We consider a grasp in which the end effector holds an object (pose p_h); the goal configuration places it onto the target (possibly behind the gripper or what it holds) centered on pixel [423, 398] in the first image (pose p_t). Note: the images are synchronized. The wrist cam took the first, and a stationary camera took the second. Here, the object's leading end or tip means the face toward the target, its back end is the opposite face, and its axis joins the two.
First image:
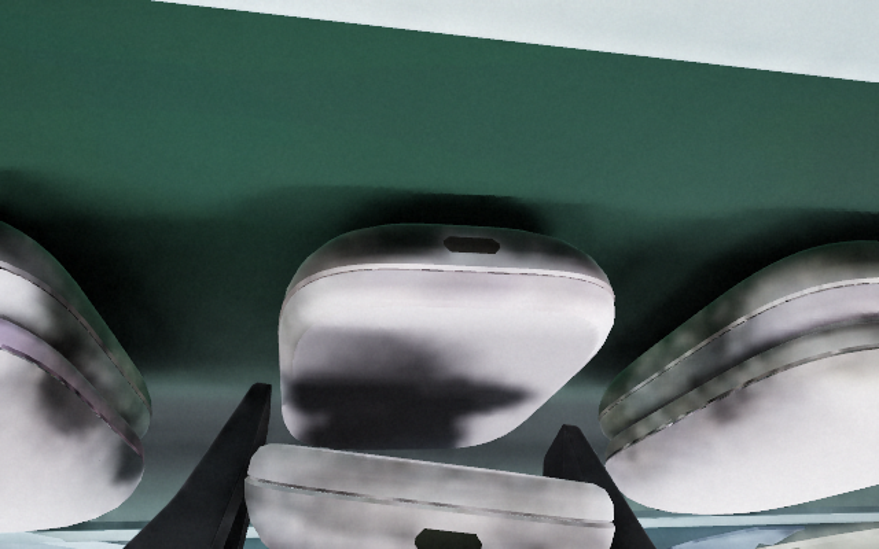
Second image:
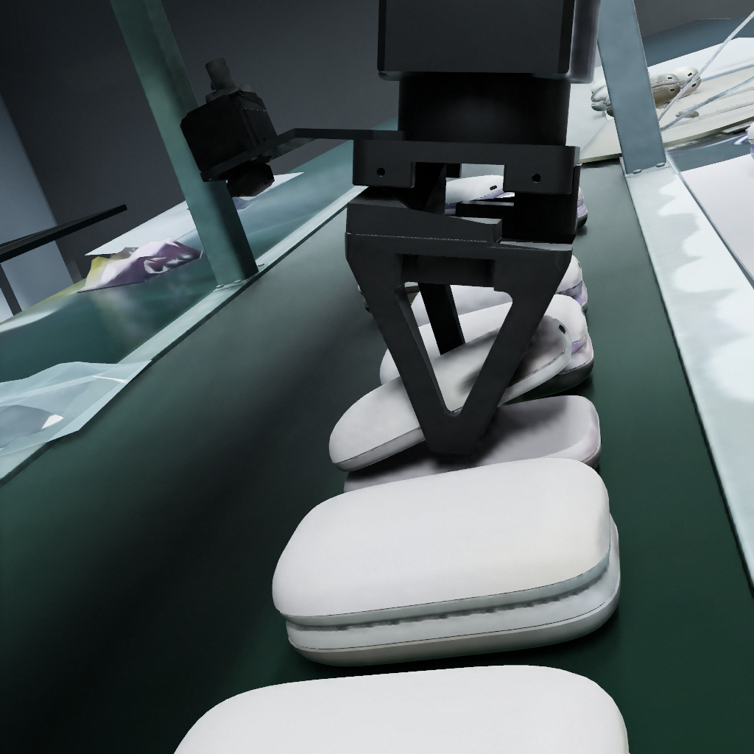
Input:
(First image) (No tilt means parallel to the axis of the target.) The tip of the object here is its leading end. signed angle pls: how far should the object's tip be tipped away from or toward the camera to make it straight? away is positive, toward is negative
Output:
+12.1°
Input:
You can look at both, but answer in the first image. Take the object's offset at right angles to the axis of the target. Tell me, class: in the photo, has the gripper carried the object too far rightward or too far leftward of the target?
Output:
It has carried it too far leftward.
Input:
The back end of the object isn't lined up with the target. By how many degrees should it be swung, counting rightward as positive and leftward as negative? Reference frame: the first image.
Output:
+9.2°
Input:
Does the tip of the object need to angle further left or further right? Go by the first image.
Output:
Further left
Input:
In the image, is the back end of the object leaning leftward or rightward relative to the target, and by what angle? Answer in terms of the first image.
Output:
Leftward, 9.2°
